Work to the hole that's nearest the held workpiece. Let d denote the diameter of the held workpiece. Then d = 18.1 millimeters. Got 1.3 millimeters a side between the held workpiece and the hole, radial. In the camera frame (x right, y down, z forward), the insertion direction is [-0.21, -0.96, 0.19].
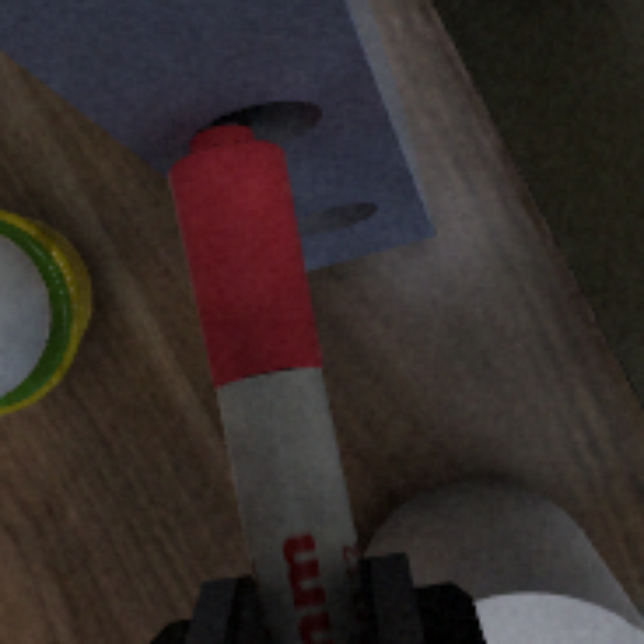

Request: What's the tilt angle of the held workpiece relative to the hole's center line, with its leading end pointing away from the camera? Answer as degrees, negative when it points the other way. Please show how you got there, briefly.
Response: If it were straight, the held workpiece would be seen about 71° from end-on
It's seen about 70° from end-on
Its tail end leans 71 - 70 = 1° towards the camera, so its leading end points away from the camera
Answer: 1
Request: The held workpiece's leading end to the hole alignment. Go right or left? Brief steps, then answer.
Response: Leading end at (220, 135), hole at (256, 129)
Gap along the axis ≈ 0.2 mm
Pushed straight in, it lands at (220, 134)
Its miss has a component of 36.6 px left
Scale that way ≈ 6.49 px/mm
Offset = 36.6 / 6.49 = 5.6 mm
Answer: right
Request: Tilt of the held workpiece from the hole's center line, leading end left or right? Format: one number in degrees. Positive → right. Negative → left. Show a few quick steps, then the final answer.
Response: Leading end at (220, 135)
50 mm back along its center line: (284, 457)
If it were straight, that would be at (294, 455)
The difference has a component of 10.3 px left
At about 6.91 px/mm, that's 10.3 / 6.91 = 1.5 mm
Its tail end leans asin(1.5 / 50) = 2° that way, so its leading end points right
Answer: 2
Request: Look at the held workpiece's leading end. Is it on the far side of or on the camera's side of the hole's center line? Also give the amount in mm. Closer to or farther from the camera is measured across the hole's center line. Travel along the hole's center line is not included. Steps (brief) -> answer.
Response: Leading end at (220, 135), hole at (256, 129)
Gap along the axis ≈ 0.2 mm
Pushed straight in, it lands at (220, 134)
Its miss has a component of 4.0 px towards the camera
Scale that way ≈ 2.17 px/mm
Offset = 4.0 / 2.17 = 1.8 mm
Answer: 1.8 mm to the camera's side
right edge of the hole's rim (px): (322, 113)
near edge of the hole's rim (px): (252, 105)
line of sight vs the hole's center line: 71°
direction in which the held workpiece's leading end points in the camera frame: [-0.18, -0.96, 0.20]
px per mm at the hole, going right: 6.5
